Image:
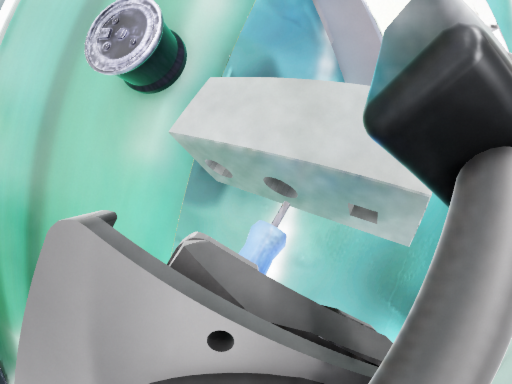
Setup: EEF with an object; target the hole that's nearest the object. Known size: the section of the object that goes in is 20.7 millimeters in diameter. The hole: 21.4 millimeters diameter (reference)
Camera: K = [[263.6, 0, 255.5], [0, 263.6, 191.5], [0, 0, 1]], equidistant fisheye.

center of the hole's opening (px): (280, 187)
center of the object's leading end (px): (287, 202)
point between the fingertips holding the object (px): (234, 288)
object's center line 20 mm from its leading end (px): (269, 234)
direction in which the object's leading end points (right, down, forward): [0.50, -0.83, 0.25]
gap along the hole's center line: 6.4 mm
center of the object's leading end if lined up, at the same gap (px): (275, 197)
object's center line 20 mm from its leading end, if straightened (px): (270, 235)
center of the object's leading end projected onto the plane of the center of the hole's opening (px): (292, 193)
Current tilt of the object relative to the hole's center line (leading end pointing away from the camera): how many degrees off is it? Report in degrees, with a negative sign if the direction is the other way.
-1
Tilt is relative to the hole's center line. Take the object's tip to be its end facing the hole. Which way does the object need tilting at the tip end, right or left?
Left
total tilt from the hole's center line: 3 degrees
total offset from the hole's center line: 7.4 mm
